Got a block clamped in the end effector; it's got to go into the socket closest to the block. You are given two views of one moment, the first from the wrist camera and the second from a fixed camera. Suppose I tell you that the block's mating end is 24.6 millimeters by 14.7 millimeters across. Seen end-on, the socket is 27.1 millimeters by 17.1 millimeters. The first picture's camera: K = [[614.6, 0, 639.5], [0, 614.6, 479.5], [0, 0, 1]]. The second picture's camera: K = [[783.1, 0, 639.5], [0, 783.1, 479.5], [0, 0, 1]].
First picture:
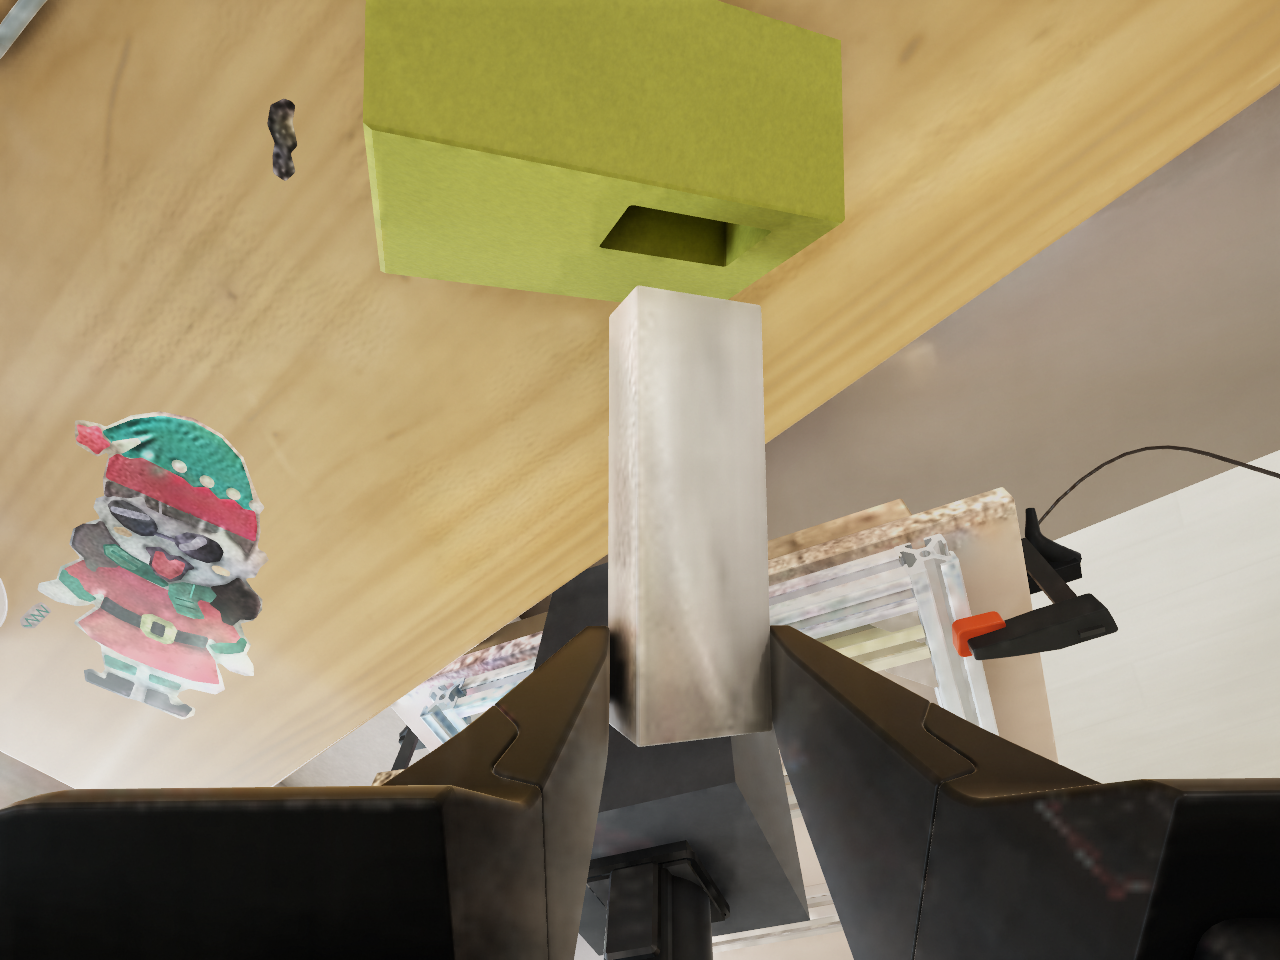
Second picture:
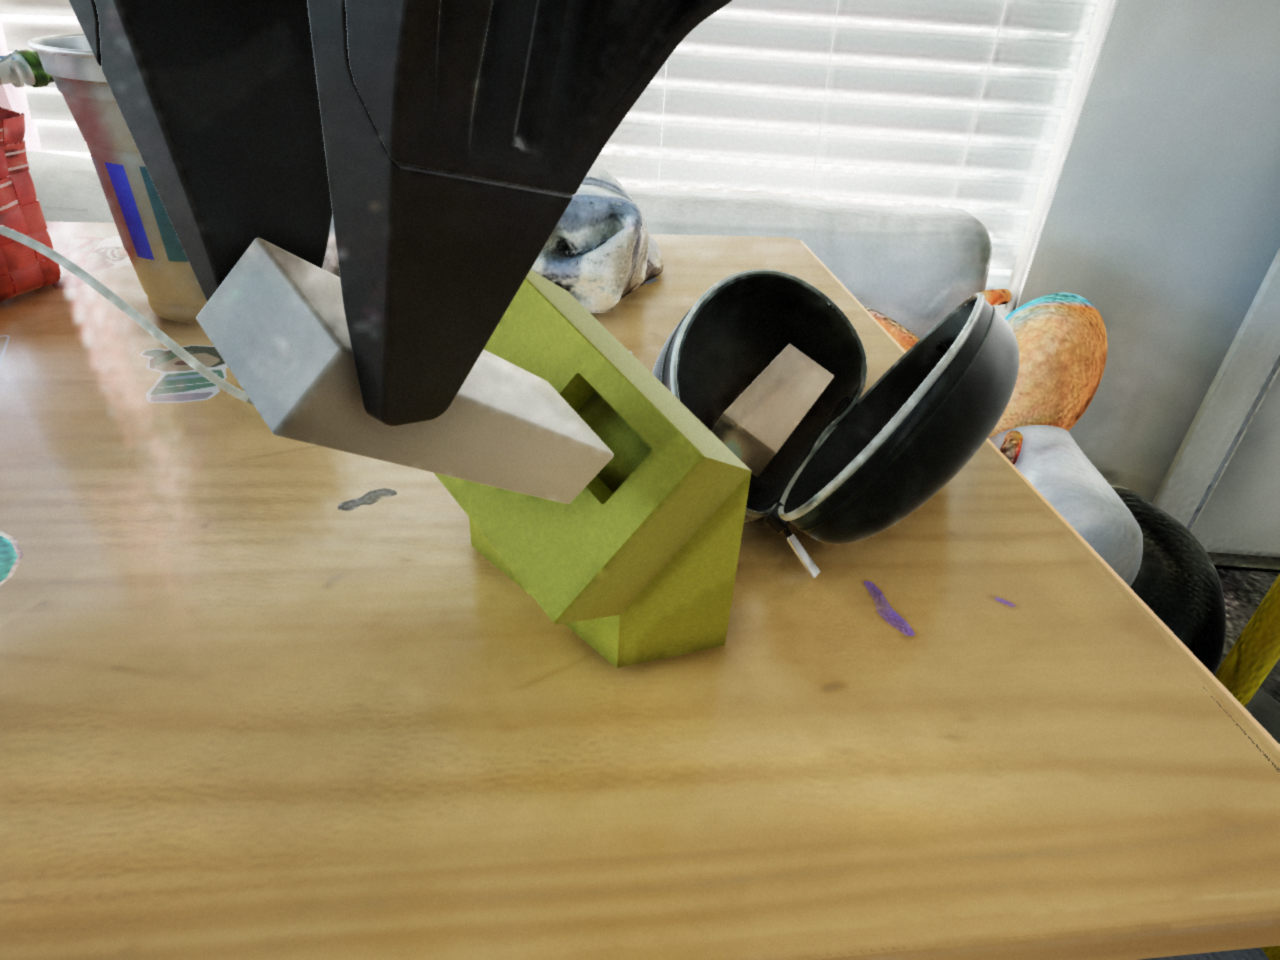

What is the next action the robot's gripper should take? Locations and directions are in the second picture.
Swing the block's rear end 3.6° toward the bottom of the picture, pivoting on its leading end. Shift the block 2.6 mm toward the top of the picture. Then guide it straight in.

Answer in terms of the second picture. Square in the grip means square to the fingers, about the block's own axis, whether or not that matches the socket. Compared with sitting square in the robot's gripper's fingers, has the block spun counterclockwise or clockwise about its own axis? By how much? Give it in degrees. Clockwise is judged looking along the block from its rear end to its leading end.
19.7° clockwise

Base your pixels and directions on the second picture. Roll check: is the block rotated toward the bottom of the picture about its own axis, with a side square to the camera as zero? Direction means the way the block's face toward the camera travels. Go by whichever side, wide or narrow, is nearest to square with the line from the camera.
Yes
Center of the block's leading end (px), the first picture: [683, 309]
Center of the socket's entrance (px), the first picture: [683, 239]
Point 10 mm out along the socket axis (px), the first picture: [683, 293]
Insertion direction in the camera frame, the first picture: [0.00, -1.00, 0.05]
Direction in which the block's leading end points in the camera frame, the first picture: [0.00, -0.99, 0.12]
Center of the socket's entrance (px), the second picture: [590, 437]
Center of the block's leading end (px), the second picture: [558, 441]
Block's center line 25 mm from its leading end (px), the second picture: [489, 416]
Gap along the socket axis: 12.2 mm
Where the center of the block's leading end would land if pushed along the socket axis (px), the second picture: [586, 448]
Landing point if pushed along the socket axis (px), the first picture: [683, 245]
